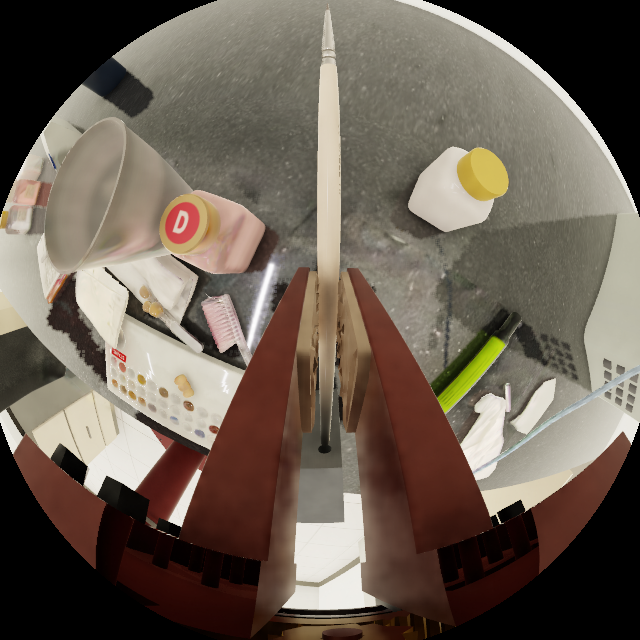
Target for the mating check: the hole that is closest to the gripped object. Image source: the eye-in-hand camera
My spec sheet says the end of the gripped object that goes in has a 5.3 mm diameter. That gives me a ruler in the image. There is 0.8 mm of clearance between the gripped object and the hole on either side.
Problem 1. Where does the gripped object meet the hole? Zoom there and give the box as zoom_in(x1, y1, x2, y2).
zoom_in(270, 380, 370, 480)
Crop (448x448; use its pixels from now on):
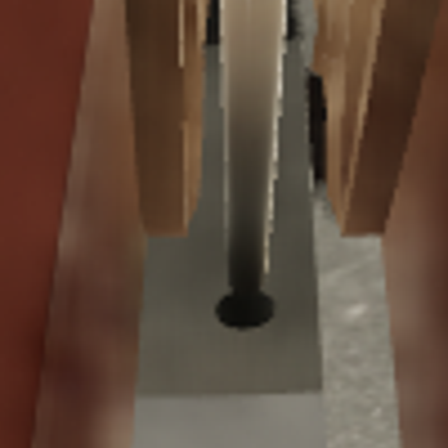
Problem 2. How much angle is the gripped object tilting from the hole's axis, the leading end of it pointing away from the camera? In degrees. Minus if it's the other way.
+13.7
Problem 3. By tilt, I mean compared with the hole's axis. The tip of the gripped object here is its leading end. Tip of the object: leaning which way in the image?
Left
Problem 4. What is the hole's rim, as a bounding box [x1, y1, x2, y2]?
[215, 289, 275, 329]
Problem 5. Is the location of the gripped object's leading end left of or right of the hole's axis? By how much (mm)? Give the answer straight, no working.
0 mm
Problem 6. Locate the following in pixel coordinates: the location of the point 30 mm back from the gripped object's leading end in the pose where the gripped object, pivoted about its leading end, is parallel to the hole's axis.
[223, 59]
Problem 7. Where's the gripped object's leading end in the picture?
[246, 287]
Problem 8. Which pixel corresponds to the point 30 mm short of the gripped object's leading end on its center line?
[251, 103]
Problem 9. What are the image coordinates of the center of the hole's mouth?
[245, 309]
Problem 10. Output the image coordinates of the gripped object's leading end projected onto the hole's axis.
[242, 279]
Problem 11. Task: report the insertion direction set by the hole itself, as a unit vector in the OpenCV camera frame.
[0.08, 0.98, 0.20]
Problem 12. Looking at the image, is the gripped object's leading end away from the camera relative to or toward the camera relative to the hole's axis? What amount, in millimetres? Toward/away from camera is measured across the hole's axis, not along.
toward, 1 mm
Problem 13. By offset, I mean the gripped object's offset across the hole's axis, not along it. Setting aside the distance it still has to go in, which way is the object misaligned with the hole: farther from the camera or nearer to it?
Nearer
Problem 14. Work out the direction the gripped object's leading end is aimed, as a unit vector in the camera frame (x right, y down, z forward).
[0.00, 0.91, 0.42]
